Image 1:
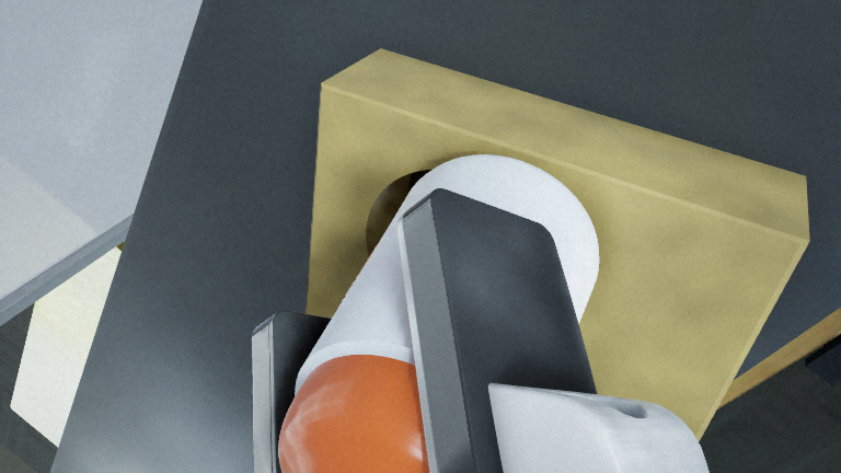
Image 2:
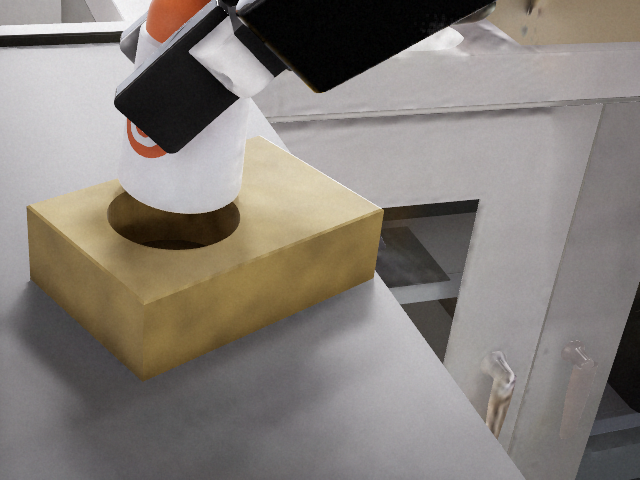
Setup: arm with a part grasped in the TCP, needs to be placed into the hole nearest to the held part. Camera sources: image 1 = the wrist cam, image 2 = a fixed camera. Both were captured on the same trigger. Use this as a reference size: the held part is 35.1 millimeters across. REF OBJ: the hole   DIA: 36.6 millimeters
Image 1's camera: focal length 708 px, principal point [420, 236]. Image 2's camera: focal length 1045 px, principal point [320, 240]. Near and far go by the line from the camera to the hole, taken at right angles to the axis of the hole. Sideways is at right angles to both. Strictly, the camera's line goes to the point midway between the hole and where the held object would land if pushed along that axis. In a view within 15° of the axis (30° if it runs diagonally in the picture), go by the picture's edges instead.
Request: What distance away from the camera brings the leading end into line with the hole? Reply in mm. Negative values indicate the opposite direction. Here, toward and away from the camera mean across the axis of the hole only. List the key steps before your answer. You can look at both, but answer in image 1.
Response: Image 1: leading end at [499, 239], hole at [452, 259]
Image 2: leading end at [178, 184], hole at [174, 214]
Let g be the gap along the axis, d the offset away from image 1's camera, and s the offset to the right in image 1
s ≈ 4.9 mm
In image 1 it looks -7.7 mm out along the axis: 0.62 g + 0.79 d - 0.02 s = -7.7
In image 2 it looks 8.4 mm out along the axis: 0.86 g - 0.49 d + 0.16 s = 8.4
Solving: g = 2.3 mm, d = -11.5 mm
Answer: 11.5
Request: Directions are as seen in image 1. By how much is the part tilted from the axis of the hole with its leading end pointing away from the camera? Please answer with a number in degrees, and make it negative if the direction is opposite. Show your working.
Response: Leading end at [499, 239]
50 mm back along its center line: [387, 464]
If it were straight, that would be at [366, 438]
The difference has a component of 9.8 px away from the camera
At about 5.13 px/mm, that's 9.8 / 5.13 = 1.9 mm
Its tail end leans asin(1.9 / 50) = 2° that way, so its leading end points toward the camera
Answer: -2
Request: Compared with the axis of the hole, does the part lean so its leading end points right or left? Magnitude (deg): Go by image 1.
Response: Left, 5 degrees
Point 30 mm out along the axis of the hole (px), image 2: [177, 115]
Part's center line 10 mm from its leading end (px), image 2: [182, 154]
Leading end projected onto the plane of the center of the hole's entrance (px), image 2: [178, 192]
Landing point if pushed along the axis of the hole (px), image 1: [503, 233]
